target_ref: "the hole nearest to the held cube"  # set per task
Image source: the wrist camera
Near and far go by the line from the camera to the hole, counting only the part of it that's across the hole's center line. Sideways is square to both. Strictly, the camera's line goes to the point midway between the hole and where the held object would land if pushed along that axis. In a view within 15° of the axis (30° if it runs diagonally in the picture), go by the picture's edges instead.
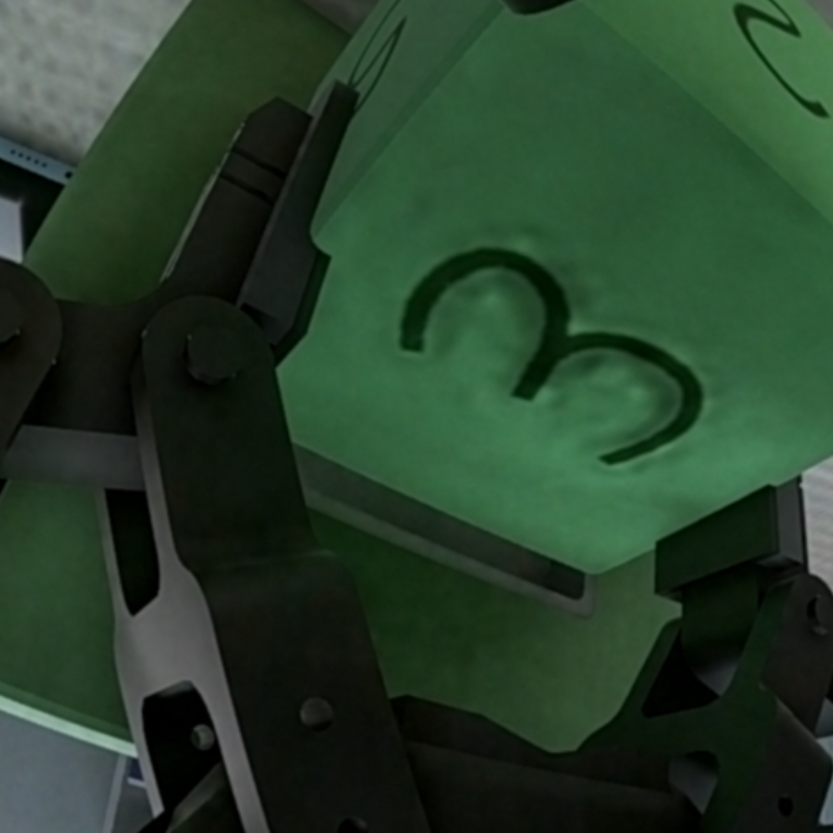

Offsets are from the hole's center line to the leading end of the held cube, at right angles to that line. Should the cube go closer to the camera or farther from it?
Farther
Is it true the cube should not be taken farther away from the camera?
No
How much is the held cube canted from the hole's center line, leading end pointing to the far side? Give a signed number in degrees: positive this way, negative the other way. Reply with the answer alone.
-1.5
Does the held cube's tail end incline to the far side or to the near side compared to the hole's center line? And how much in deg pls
far side, 1.5 degrees
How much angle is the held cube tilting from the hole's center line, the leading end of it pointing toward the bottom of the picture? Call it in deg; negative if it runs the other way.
2.5
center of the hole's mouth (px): x=451, y=363
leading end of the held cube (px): x=443, y=324
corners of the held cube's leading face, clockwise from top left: x=314, y=94, x=596, y=279, x=592, y=580, x=194, y=401
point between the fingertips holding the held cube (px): x=544, y=265
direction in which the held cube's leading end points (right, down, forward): [-0.66, 0.46, 0.60]
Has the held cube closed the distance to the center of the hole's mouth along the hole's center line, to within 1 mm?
no
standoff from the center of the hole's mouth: 12 mm
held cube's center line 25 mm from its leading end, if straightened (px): x=544, y=252
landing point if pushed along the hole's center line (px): x=403, y=354
